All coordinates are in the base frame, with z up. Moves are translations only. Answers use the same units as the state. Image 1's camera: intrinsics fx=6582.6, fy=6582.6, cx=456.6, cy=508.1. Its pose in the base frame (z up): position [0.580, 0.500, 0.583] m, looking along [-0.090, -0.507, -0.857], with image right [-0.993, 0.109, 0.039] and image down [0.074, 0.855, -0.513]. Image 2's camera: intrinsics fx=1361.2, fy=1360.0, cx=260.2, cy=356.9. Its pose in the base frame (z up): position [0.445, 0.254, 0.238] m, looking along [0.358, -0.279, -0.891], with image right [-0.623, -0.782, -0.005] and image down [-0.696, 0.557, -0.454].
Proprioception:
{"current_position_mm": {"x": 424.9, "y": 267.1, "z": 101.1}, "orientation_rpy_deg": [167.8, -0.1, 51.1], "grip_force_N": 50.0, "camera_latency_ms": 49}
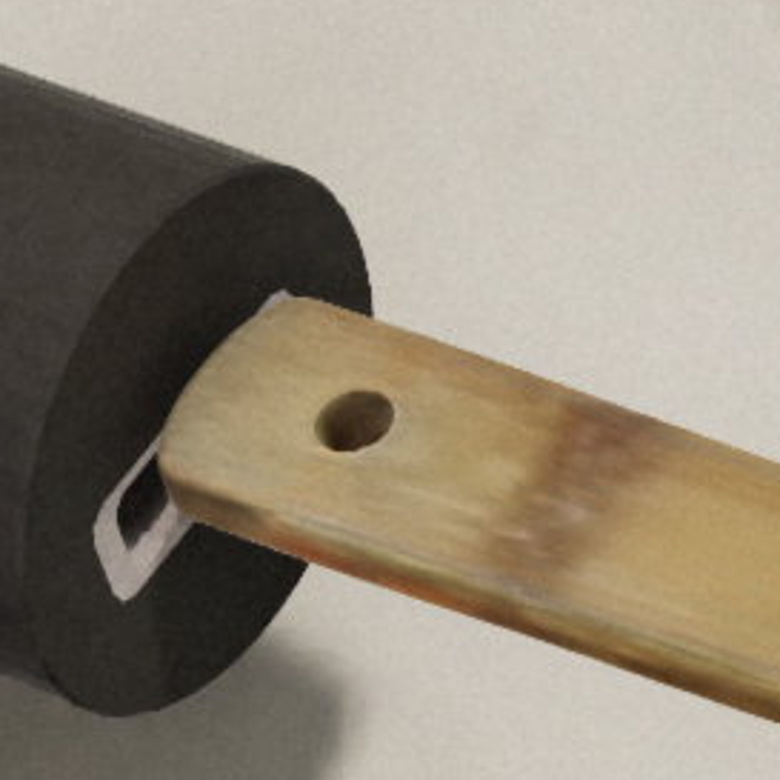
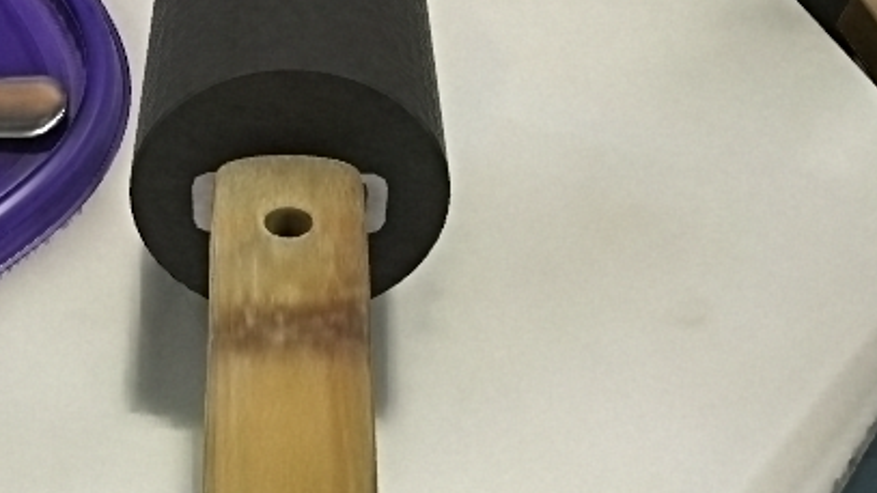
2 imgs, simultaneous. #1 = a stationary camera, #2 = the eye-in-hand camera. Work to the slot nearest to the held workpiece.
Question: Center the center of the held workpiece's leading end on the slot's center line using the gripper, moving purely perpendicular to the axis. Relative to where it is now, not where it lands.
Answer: {"x": -2.7, "y": 1.5, "z": -9.5}

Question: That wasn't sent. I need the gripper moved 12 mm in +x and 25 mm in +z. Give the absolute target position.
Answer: {"x": 436.9, "y": 267.1, "z": 126.1}
